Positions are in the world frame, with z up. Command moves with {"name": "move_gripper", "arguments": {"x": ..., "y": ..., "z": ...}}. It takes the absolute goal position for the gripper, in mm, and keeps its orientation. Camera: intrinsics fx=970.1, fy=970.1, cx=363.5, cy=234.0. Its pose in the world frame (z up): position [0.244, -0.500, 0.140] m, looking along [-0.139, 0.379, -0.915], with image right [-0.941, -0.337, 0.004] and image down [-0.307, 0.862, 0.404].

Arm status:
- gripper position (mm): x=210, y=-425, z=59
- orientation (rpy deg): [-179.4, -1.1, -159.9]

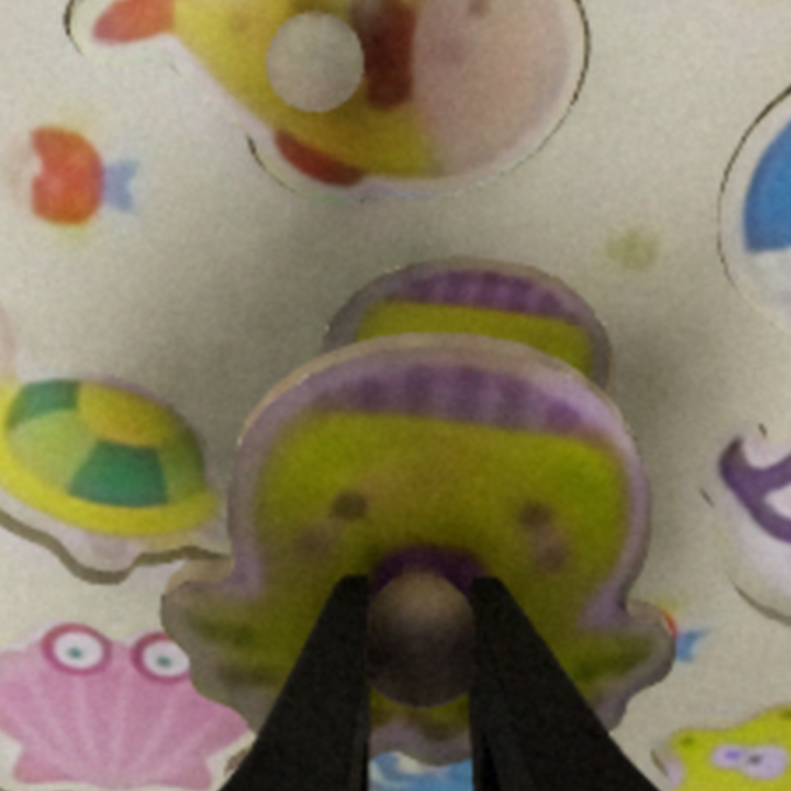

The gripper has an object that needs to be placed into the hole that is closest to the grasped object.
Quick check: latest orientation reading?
[-179.4, -1.1, -159.9]

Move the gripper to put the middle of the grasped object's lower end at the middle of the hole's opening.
{"name": "move_gripper", "arguments": {"x": 197, "y": -415, "z": 12}}

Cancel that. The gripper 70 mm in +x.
{"name": "move_gripper", "arguments": {"x": 280, "y": -425, "z": 59}}
